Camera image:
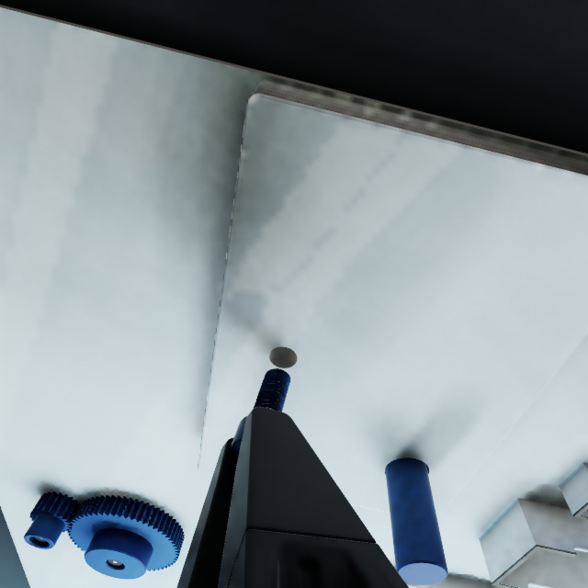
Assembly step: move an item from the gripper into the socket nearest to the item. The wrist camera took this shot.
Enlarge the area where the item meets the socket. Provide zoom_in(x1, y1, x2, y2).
zoom_in(230, 330, 330, 430)
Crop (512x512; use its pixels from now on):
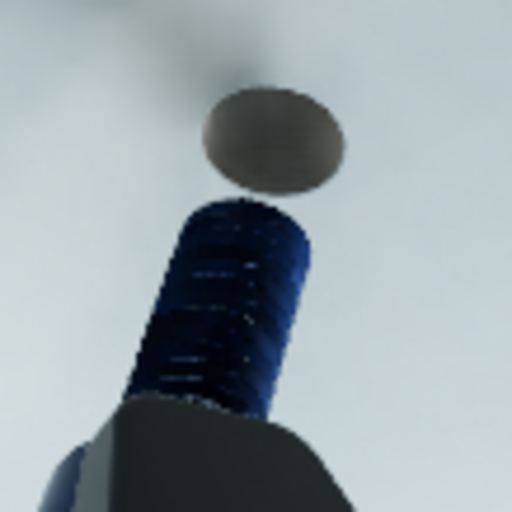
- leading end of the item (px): (246, 244)
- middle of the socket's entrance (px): (273, 143)
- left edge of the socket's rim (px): (203, 131)
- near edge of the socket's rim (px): (282, 89)
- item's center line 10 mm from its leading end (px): (208, 365)
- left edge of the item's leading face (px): (181, 228)
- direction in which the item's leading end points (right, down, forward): [0.19, -0.52, 0.83]
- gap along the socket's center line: 6.8 mm
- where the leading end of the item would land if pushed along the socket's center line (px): (259, 167)
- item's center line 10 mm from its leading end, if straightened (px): (224, 368)
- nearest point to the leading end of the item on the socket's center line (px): (260, 219)

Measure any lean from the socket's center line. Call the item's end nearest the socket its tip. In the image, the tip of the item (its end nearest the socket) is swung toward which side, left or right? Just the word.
right

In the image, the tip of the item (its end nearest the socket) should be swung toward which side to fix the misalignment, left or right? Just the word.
left

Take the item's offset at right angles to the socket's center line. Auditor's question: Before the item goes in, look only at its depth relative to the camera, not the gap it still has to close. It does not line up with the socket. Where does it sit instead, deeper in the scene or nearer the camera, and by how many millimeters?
Deeper in the scene, 2.3 mm

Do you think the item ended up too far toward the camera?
No
